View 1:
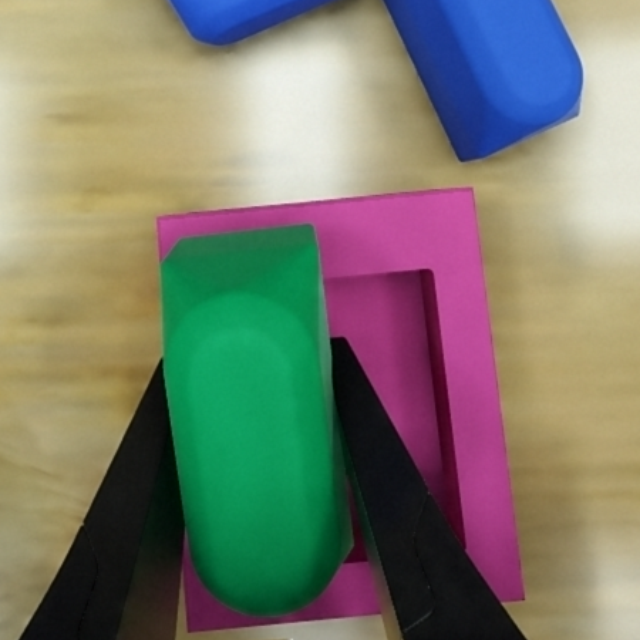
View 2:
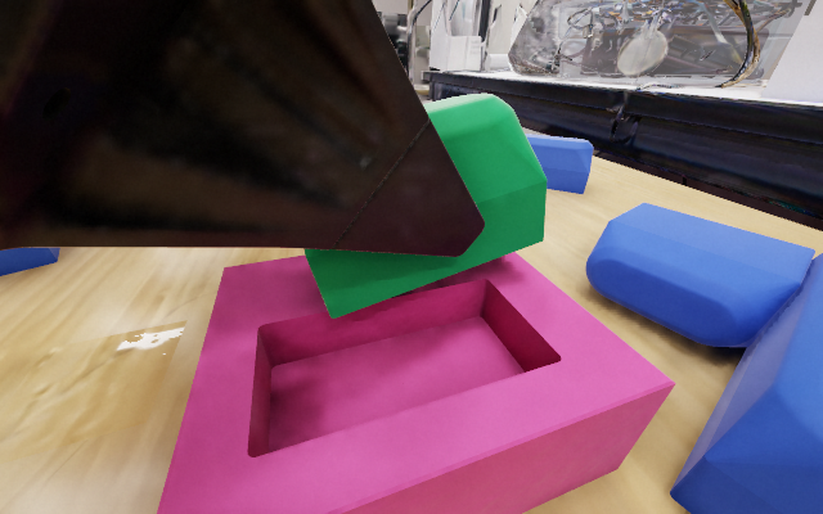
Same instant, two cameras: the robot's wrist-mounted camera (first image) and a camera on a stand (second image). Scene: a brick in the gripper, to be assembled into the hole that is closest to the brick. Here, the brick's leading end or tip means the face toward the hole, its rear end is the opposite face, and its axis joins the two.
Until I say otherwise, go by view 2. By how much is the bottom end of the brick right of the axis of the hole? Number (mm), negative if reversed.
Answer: 5.4
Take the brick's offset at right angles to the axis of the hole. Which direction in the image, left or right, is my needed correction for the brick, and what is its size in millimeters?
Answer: Left, 5.4 mm
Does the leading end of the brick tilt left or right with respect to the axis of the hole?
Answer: Right
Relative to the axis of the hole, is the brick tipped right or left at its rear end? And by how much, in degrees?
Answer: Left, 10°
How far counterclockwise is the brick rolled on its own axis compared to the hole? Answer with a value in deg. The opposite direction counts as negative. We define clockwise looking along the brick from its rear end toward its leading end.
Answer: 1
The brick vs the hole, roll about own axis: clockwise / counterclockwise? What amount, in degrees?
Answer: Counterclockwise, 1°
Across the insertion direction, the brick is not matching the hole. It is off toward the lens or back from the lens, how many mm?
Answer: Back from the lens, 30.7 mm.
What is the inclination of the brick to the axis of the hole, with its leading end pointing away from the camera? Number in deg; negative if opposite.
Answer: 1
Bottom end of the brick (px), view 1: (262,365)
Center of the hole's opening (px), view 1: (379,413)
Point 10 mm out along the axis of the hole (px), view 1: (387,429)
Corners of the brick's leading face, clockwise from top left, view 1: (176,238), (314,222), (346,489), (212,502)
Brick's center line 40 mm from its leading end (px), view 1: (251,474)
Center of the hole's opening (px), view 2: (402,342)
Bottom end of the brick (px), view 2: (424,251)
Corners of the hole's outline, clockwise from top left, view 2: (258,325), (487,278), (564,360), (246,460)
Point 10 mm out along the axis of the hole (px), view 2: (402,310)
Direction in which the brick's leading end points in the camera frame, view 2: [0.17, 0.83, 0.53]
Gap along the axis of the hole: 7.4 mm
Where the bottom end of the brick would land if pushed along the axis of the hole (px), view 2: (423,271)
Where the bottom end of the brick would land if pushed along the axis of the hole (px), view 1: (263,357)
